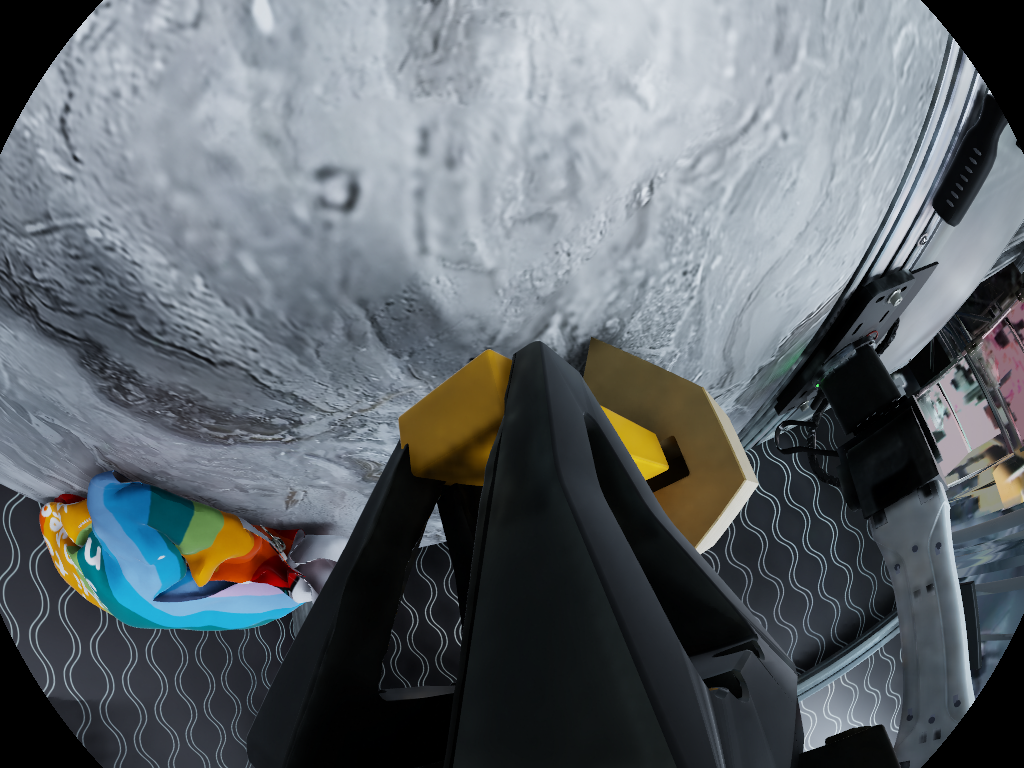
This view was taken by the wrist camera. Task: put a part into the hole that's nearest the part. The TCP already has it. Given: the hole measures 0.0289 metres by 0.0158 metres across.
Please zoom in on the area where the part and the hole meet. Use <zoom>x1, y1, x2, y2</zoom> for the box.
<zoom>440, 280, 760, 600</zoom>
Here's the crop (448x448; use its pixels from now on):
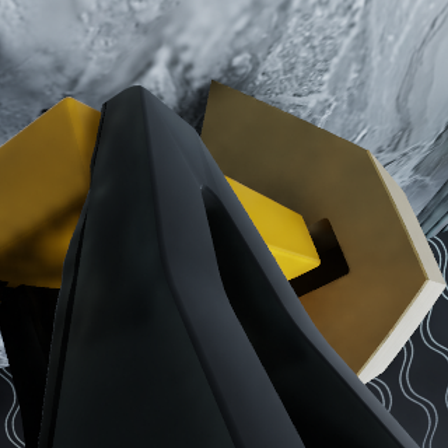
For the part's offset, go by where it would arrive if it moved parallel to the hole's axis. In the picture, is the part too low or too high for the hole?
It's too high in the picture.
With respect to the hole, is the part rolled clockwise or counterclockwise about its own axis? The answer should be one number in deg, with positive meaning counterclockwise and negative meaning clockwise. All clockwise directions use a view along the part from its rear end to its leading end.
0
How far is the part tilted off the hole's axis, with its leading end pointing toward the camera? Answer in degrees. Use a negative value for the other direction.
-1
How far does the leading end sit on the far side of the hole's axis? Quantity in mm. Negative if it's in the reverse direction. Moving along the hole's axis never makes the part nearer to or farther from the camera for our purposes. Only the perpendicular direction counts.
+6.5
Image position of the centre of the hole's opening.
(290, 268)
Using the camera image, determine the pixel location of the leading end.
(265, 261)
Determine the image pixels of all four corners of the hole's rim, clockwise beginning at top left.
(233, 264), (327, 216), (351, 272), (252, 318)
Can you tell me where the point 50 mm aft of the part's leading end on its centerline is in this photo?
(163, 236)
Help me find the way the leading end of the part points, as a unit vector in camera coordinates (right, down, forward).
[0.63, 0.27, 0.73]
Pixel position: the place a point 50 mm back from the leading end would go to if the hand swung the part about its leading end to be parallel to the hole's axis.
(159, 241)
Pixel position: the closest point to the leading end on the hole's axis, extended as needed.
(287, 268)
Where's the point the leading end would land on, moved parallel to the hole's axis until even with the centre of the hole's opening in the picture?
(268, 262)
